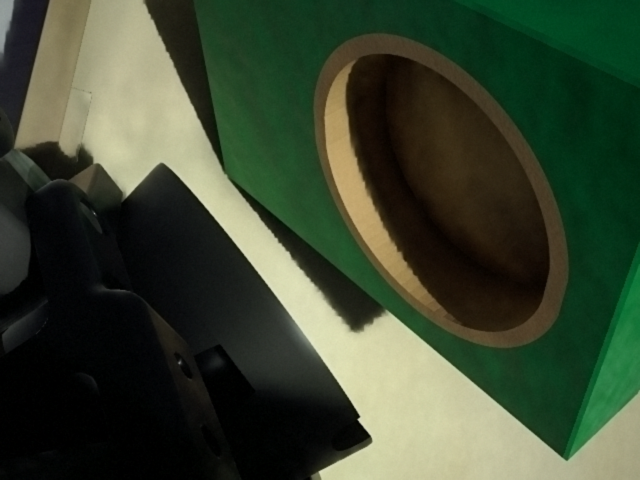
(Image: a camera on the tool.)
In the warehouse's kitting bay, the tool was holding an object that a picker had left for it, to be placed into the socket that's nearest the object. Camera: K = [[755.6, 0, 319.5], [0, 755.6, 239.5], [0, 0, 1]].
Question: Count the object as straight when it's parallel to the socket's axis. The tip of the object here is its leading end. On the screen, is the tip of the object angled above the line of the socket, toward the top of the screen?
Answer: Yes
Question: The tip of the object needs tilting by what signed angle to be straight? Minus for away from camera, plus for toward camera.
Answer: -15°
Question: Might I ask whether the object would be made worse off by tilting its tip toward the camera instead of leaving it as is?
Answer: Yes
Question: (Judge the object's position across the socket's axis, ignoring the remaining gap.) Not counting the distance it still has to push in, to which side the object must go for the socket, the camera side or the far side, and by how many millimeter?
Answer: To the far side, 0.8 mm.
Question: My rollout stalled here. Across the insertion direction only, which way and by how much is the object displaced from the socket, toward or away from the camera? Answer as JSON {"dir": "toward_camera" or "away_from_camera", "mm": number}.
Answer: {"dir": "toward_camera", "mm": 0.8}
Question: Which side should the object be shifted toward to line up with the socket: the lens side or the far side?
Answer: the far side
